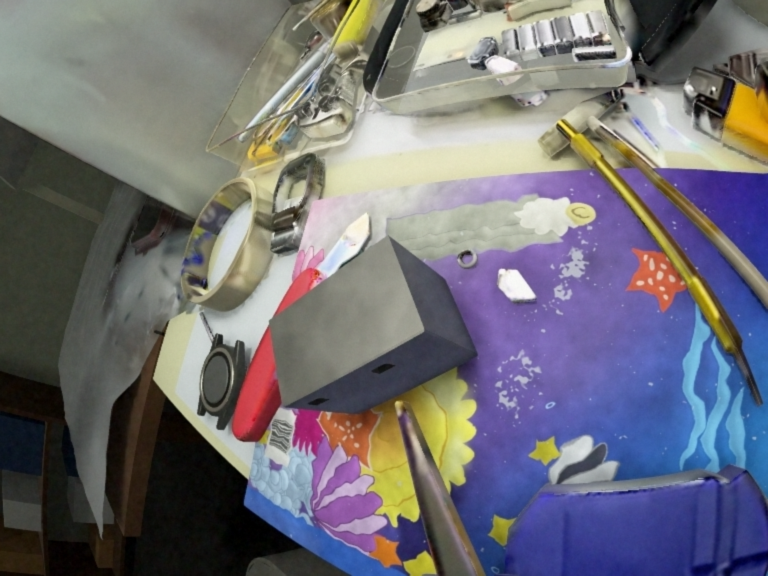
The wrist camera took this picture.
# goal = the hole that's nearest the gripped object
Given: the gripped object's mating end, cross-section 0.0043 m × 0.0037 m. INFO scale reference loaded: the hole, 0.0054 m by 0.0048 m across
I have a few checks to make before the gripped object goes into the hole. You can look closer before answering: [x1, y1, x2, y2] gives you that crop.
[260, 336, 500, 576]
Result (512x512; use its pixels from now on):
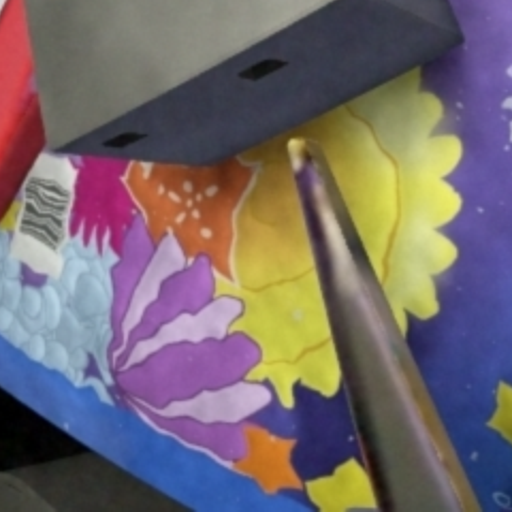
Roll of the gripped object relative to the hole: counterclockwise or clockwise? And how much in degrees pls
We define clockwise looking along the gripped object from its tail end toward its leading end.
2° counterclockwise
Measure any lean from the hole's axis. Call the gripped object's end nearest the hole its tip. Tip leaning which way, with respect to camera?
Away from the camera.
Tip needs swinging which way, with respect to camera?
Toward the camera.
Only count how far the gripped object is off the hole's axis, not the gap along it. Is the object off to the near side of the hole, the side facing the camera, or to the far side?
near
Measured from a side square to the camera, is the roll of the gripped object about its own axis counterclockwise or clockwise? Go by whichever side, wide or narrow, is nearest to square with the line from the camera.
counterclockwise
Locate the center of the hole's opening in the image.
x=261, y=69
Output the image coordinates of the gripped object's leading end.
x=299, y=138
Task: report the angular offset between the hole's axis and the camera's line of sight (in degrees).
70
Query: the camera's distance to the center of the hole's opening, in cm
9.8 cm
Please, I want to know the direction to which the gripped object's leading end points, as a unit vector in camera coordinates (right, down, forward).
[-0.27, -0.69, 0.67]
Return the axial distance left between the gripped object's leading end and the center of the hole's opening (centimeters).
1.1
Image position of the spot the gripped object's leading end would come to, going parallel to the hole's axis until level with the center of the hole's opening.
x=271, y=52
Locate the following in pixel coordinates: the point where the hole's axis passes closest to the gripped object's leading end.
x=287, y=152
